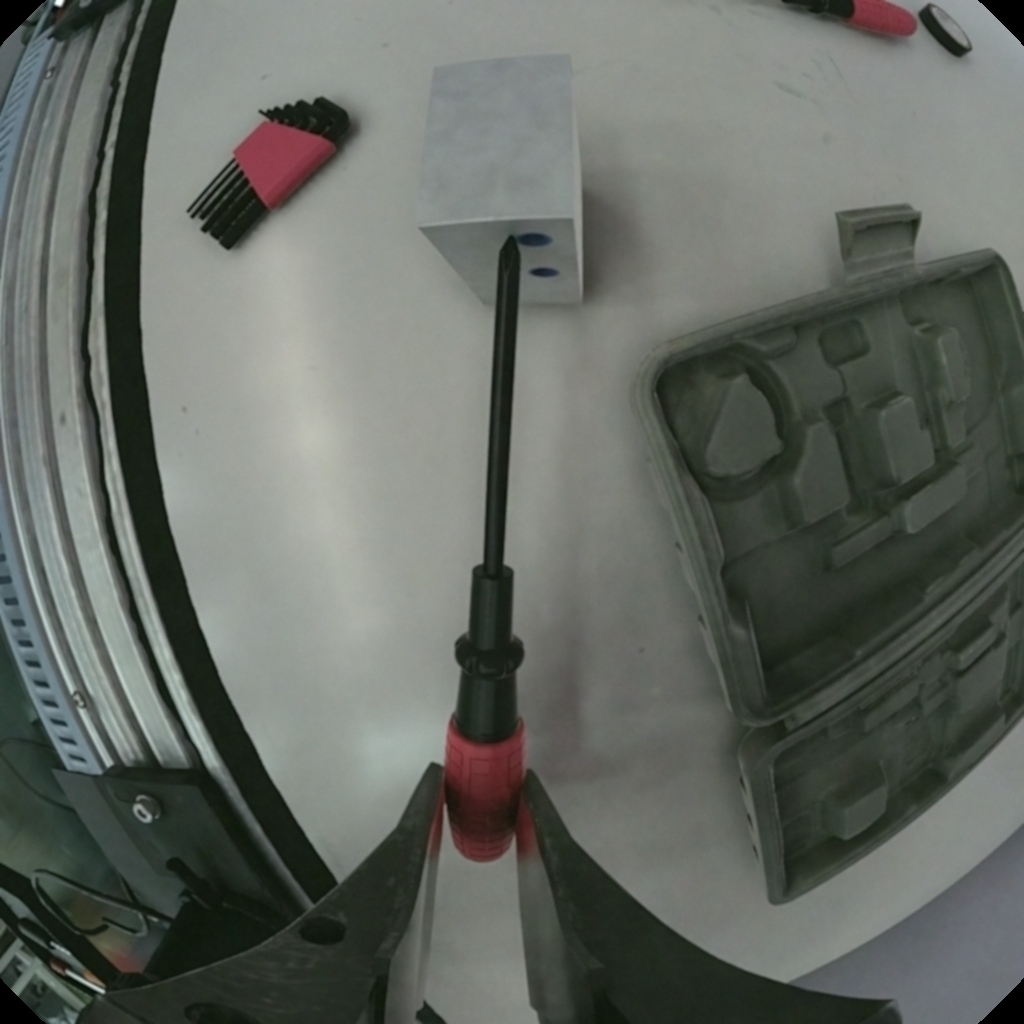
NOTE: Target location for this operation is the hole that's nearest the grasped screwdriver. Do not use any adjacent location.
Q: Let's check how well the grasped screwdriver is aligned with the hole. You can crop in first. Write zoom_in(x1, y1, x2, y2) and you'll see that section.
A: zoom_in(430, 200, 590, 360)
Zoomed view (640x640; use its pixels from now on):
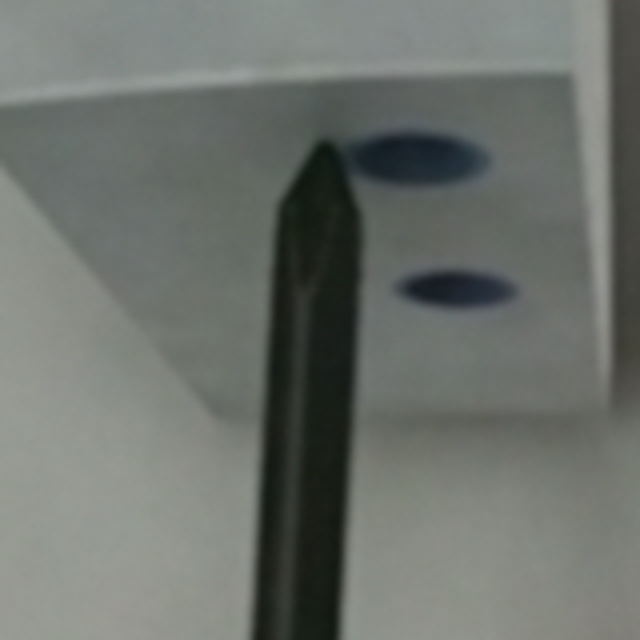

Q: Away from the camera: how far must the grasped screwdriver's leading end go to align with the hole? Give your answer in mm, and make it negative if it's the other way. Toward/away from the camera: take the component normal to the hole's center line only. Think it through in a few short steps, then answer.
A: Leading end at [325, 141], hole at [415, 159]
Gap along the axis ≈ 0.2 mm
Pushed straight in, it lands at [325, 137]
Its miss has a component of 19.7 px towards the camera
Scale that way ≈ 8.25 px/mm
Offset = 19.7 / 8.25 = 2.4 mm
=> +2.4

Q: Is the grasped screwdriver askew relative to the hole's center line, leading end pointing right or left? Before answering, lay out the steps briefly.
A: Leading end at [325, 141]
20 mm back along its center line: [301, 546]
If it were straight, that would be at [313, 538]
The difference has a component of 14.0 px left
At about 21.84 px/mm, that's 14.0 / 21.84 = 0.6 mm
Its rear end leans asin(0.6 / 20) = 2° that way, so its leading end points right
=> right

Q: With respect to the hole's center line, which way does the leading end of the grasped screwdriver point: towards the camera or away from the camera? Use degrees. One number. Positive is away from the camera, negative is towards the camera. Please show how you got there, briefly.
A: If it were straight, the grasped screwdriver would be seen about 65° from end-on
It's seen about 74° from end-on
Its rear end leans 74 - 65 = 9° away from the camera, so its leading end points towards the camera
=> -9

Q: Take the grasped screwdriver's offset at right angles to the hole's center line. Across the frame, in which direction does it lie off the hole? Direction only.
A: left

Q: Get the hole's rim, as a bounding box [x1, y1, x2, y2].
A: [354, 135, 476, 183]

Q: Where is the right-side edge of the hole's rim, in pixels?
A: [477, 162]

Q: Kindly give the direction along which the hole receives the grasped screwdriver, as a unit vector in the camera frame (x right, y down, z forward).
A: [0.03, -0.99, -0.15]

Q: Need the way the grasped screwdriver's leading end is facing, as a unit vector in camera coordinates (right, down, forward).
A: [0.06, -0.96, -0.29]

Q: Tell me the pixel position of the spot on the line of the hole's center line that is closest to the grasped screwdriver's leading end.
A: [415, 163]

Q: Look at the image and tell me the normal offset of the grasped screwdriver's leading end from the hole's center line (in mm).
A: 4.9 mm

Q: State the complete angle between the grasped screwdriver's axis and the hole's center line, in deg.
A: 8°
